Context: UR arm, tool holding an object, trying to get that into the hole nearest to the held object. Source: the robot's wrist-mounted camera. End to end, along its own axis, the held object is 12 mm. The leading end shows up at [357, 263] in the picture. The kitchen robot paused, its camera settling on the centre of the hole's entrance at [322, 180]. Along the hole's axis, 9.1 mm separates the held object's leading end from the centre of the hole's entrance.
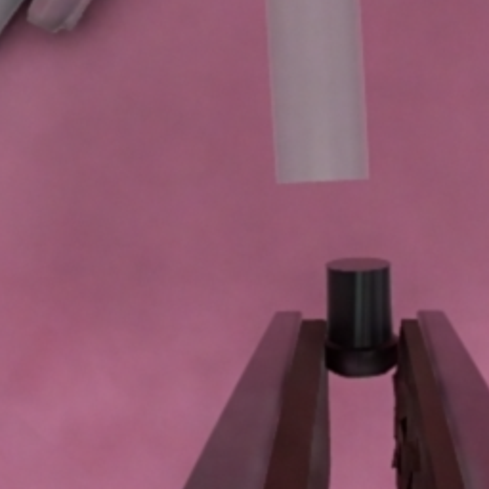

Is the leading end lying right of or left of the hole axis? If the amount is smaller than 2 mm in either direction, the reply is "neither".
right

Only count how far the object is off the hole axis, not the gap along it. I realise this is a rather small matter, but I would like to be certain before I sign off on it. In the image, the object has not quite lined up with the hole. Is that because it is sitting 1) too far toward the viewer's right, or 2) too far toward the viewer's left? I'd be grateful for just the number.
1

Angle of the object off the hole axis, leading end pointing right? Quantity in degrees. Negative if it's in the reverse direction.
0

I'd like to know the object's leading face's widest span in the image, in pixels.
67 px

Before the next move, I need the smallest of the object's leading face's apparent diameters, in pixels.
14 px

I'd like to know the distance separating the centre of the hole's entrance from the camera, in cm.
6.6 cm

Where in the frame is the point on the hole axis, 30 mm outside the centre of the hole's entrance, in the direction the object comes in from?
[336, 443]

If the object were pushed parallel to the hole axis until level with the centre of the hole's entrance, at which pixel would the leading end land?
[354, 179]

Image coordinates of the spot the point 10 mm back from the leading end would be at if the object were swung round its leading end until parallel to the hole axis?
[361, 352]
